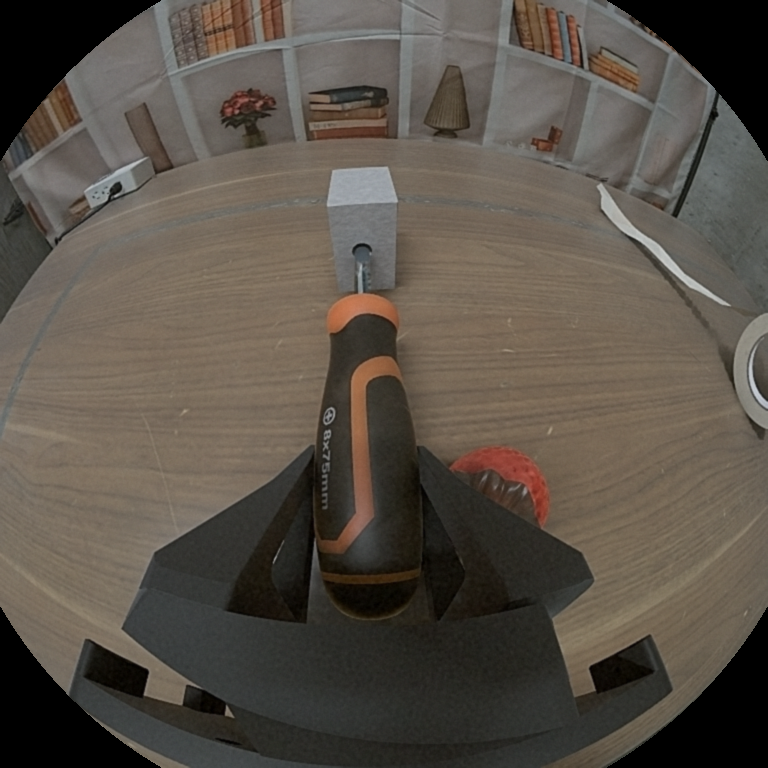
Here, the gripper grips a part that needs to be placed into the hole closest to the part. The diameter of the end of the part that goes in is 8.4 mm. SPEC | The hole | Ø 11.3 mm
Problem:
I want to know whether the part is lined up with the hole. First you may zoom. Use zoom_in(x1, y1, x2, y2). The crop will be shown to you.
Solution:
zoom_in(300, 200, 400, 300)
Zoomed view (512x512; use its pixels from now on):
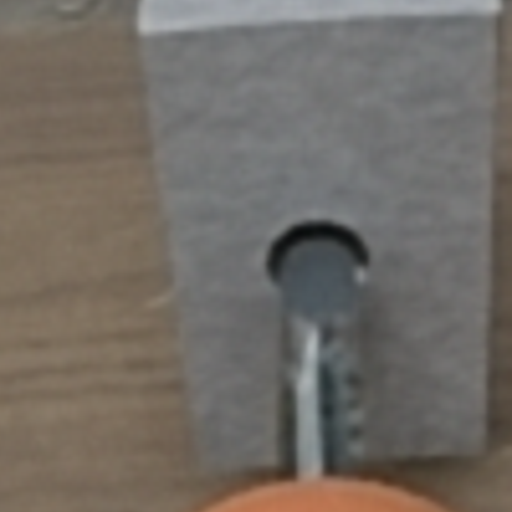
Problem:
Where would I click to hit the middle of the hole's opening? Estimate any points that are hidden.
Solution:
[317, 262]
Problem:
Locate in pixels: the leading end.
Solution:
[318, 267]
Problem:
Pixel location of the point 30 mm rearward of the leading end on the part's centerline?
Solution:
[320, 450]
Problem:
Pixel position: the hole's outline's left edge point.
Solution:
[266, 265]
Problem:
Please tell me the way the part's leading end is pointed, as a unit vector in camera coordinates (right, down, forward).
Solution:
[-0.05, -0.88, 0.47]
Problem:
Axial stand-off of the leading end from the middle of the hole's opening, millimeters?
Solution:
1.6 mm
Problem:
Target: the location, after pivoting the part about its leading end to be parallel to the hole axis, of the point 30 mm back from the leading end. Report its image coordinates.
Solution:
[328, 441]
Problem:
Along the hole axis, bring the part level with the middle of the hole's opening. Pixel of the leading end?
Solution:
[318, 259]
